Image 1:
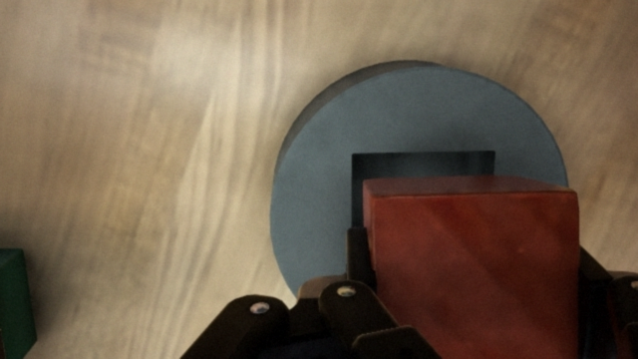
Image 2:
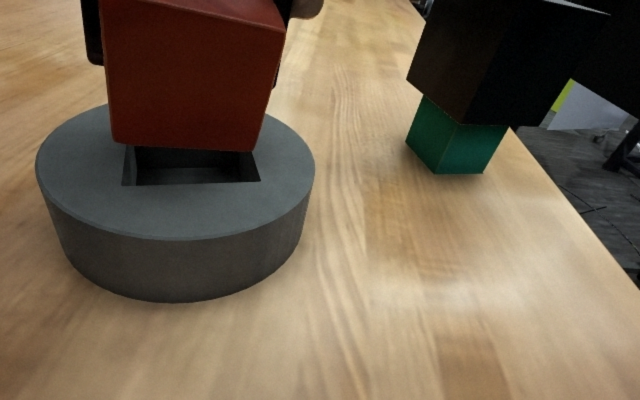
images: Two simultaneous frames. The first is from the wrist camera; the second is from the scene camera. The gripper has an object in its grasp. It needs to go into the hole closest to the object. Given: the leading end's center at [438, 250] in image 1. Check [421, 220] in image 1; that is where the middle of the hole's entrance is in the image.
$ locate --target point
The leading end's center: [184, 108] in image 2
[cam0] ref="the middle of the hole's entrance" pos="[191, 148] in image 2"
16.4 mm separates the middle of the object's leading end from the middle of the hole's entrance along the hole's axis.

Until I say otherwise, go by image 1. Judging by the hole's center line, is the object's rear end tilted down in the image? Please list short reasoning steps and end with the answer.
Leading end at [438, 250]
50 mm back along its center line: [473, 295]
If it were straight, that would be at [492, 331]
The difference has a component of 34.4 px up in the image
At about 3.67 px/mm, that's 34.4 / 3.67 = 9.4 mm
Its rear end leans asin(9.4 / 50) = 11° that way, so its leading end points down in the image
Final answer: No
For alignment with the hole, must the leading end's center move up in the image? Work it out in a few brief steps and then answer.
Leading end at [438, 250], hole at [421, 220]
Gap along the axis ≈ 16.4 mm
Pushed straight in, it lands at [426, 232]
Its miss has a component of 11.6 px down in the image
Scale that way ≈ 2.6 px/mm
Offset = 11.6 / 2.6 = 4.5 mm
Final answer: Yes
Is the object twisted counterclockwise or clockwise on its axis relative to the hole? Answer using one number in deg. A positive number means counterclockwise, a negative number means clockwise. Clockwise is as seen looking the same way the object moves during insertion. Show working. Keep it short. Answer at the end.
Across its leading end, its midline runs from [364, 252] to [514, 248]
Matched to the hole, that would run from [364, 250] to [514, 250]
So it's rolled about 1° counterclockwise
Final answer: 1
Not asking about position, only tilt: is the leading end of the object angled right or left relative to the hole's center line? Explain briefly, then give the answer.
Leading end at [438, 250]
50 mm back along its center line: [473, 295]
If it were straight, that would be at [492, 331]
The difference has a component of 20.0 px left
At about 4.03 px/mm, that's 20.0 / 4.03 = 5.0 mm
Its rear end leans asin(5.0 / 50) = 6° that way, so its leading end points right
Final answer: Right
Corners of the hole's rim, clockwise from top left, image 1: [351, 153], [496, 149], [485, 282], [351, 287]
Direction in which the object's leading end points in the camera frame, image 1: [0.05, -0.09, 0.99]
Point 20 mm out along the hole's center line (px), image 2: [190, 105]
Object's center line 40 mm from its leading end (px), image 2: [193, 10]
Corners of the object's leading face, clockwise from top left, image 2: [117, 64], [236, 81], [254, 153], [111, 145]
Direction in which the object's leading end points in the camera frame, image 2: [-0.34, 0.64, 0.69]
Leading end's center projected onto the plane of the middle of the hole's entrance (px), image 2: [186, 142]
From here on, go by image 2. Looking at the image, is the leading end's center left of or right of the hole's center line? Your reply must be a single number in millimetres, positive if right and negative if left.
-2.2
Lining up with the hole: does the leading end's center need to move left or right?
Right
